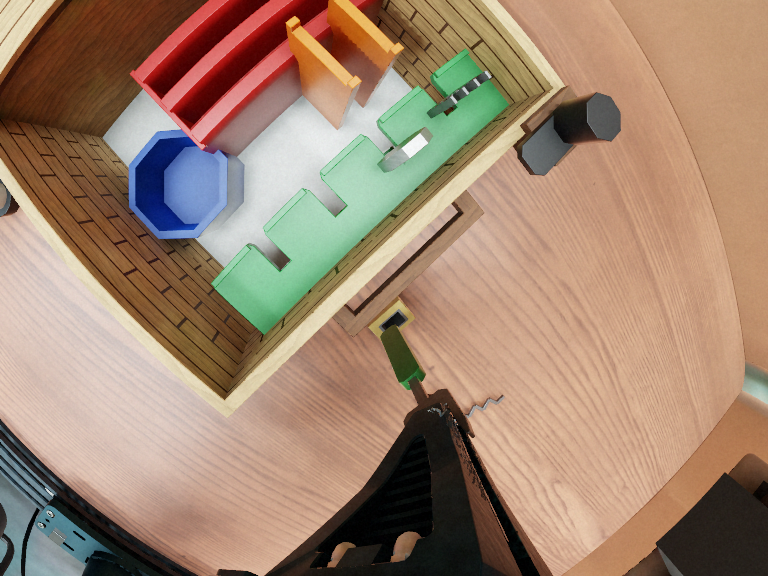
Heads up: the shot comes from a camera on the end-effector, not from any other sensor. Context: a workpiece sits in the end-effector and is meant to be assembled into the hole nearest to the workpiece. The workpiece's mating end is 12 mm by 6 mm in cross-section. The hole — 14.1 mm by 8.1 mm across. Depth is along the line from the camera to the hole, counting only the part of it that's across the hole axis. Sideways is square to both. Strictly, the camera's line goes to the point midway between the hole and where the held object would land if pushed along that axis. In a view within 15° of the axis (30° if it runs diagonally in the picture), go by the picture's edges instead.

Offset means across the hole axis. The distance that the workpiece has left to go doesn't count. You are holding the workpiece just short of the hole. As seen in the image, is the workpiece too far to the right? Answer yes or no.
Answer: No
